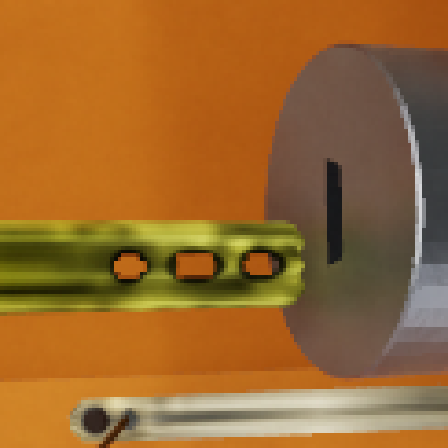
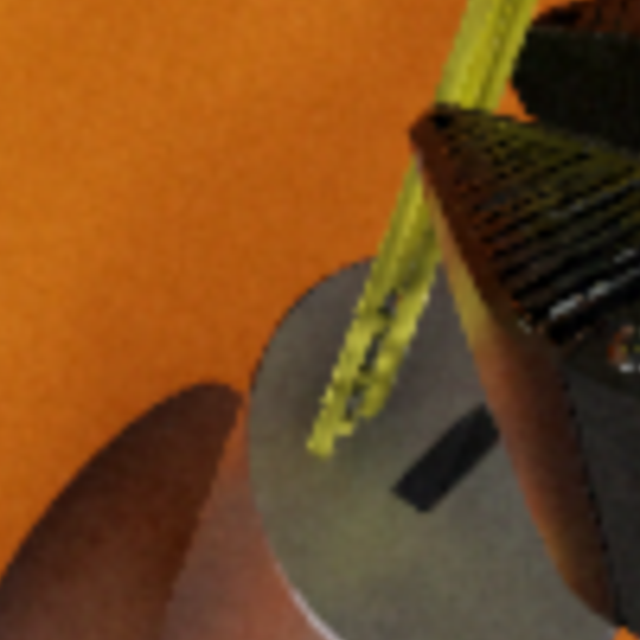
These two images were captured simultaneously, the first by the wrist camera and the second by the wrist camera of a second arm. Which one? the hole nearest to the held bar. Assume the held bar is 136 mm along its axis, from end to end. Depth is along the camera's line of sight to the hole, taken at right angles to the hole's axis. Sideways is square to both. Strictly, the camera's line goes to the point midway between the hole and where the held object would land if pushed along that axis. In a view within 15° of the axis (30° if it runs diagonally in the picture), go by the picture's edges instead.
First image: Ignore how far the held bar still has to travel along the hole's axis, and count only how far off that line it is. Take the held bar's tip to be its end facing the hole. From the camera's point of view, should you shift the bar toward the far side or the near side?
The near side
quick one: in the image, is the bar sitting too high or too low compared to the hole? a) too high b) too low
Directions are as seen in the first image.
b
